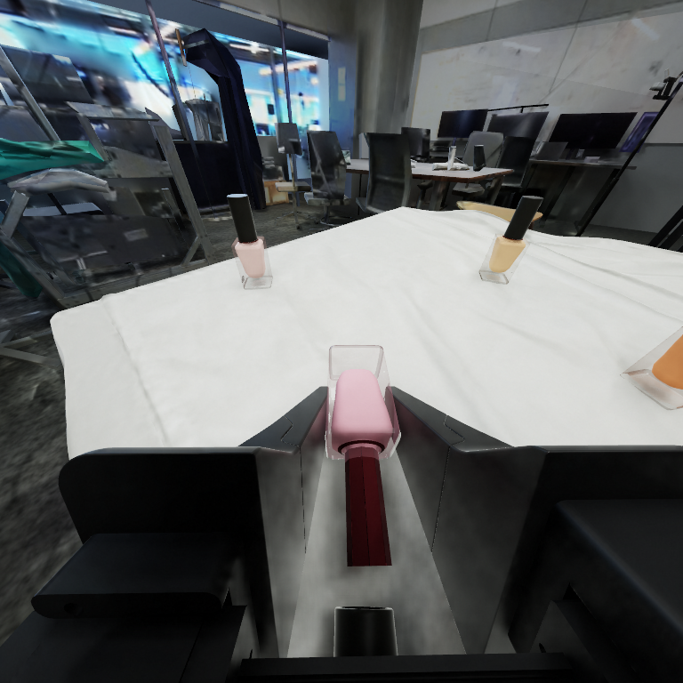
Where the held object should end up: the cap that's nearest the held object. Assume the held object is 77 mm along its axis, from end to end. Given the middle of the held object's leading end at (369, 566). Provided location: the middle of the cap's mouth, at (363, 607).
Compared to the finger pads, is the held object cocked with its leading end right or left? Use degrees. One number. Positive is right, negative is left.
0

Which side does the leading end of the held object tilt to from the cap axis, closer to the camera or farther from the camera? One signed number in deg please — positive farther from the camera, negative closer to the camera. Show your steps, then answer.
If it were straight, the held object would be seen about 93° from end-on
It's seen about 90° from end-on
Its rear end leans 93 - 90 = 3° closer to the camera, so its leading end points farther from the camera
=> 3

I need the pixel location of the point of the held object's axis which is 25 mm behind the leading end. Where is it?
(362, 469)

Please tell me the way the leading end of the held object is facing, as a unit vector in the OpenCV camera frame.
[0.01, 0.71, -0.71]

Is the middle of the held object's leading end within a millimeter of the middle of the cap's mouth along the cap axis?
no

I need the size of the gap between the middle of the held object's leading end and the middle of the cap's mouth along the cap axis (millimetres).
8.1

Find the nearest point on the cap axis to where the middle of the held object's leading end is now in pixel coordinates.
(362, 568)

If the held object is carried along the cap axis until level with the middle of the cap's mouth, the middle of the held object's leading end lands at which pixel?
(372, 609)

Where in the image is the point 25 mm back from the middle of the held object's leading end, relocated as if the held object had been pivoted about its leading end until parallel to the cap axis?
(363, 470)
